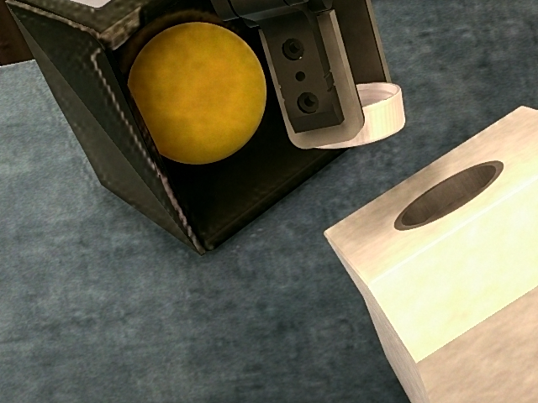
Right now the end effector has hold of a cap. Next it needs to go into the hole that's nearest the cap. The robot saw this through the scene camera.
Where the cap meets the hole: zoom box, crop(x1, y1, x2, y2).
crop(238, 0, 538, 300)
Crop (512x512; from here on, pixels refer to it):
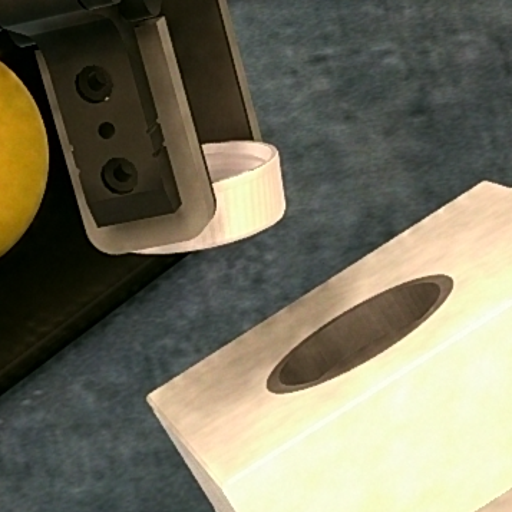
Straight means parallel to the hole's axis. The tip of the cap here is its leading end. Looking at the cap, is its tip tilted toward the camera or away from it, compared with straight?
away
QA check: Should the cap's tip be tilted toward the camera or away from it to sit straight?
The tip should be tilted 5° toward the camera.
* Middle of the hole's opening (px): (358, 333)
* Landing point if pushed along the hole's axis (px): (283, 367)
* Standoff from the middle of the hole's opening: 30 mm
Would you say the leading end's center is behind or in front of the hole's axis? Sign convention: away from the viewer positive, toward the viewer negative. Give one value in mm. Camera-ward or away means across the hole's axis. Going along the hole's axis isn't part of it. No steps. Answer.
+7
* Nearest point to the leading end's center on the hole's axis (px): (272, 190)
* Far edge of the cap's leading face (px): (190, 207)
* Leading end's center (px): (198, 227)
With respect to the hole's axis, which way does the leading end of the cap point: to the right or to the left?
Left
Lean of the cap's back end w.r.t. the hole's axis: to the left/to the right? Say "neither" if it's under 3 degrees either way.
Right
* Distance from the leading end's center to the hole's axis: 16 mm
